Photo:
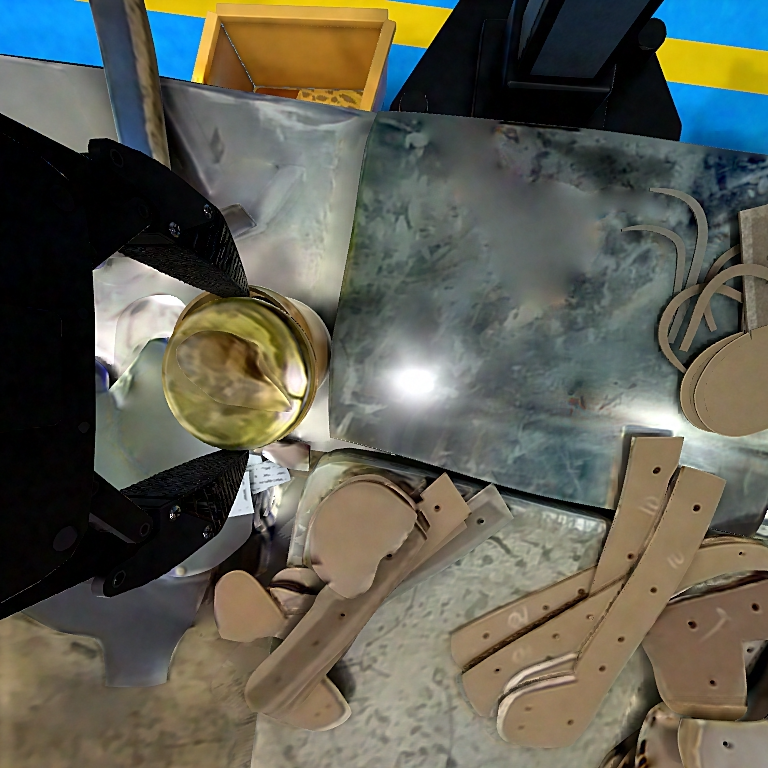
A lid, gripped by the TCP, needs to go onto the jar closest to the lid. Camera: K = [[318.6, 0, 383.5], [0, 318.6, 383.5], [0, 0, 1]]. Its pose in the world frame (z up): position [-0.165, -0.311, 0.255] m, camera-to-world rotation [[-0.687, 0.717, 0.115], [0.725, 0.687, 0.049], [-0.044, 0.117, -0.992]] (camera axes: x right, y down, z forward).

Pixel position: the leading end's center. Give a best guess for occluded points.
(244, 374)
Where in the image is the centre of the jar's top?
(236, 353)
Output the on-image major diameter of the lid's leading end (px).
149
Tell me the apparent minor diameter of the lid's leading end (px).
144
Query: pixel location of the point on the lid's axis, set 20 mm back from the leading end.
(225, 373)
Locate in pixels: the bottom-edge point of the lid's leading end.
(252, 448)
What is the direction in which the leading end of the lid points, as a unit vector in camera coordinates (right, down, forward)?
[0.05, -0.01, 1.00]
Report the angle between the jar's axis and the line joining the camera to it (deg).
27
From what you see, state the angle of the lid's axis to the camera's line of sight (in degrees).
26
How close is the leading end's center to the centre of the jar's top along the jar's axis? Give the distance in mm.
8 mm
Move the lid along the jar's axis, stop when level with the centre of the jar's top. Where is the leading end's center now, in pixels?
(251, 373)
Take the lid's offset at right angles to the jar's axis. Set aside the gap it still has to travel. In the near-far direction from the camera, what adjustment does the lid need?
Move it farther from the camera.
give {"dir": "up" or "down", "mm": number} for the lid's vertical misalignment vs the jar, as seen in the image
{"dir": "down", "mm": 13}
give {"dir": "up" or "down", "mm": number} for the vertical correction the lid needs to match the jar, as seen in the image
{"dir": "up", "mm": 13}
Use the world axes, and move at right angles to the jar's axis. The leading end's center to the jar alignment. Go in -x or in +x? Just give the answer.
-x
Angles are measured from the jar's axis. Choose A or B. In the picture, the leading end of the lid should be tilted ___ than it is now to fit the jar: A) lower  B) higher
B
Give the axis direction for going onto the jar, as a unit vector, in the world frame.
[0.00, 0.00, -1.00]
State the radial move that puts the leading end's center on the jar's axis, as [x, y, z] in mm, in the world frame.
[-2.4, -14.6, 0.0]
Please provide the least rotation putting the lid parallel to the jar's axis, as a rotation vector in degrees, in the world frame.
[-4, 4, 0]
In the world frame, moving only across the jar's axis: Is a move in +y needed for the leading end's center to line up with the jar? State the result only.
no
